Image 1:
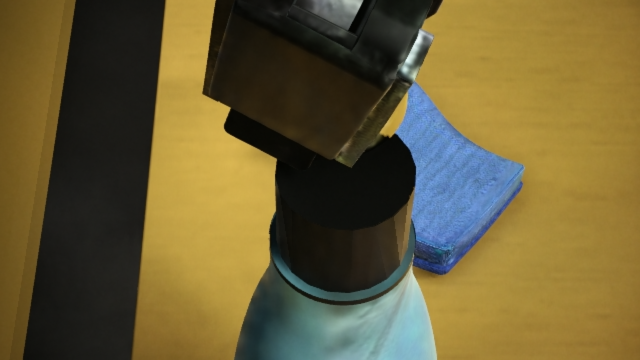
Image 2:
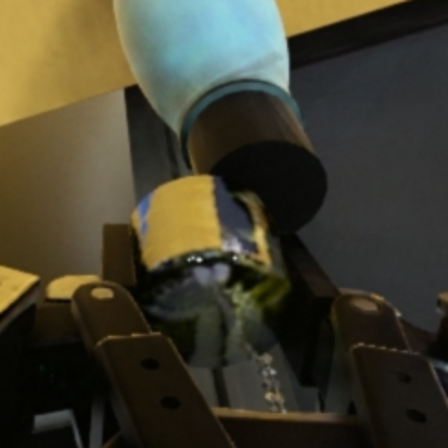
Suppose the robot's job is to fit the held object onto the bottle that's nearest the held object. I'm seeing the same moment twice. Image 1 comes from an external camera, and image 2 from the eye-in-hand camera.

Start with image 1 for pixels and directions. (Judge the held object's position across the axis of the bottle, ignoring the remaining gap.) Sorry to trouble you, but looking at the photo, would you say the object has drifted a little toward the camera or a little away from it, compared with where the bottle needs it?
away
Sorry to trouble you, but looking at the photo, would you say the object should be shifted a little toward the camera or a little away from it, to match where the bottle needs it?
toward
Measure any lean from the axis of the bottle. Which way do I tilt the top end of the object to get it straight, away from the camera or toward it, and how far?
Toward the camera, 4 degrees
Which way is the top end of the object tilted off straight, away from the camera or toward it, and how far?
Away from the camera, 4 degrees
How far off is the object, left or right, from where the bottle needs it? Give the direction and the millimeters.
5.2 mm left
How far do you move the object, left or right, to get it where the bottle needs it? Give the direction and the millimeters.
5.2 mm right
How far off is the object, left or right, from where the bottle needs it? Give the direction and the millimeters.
5.2 mm left
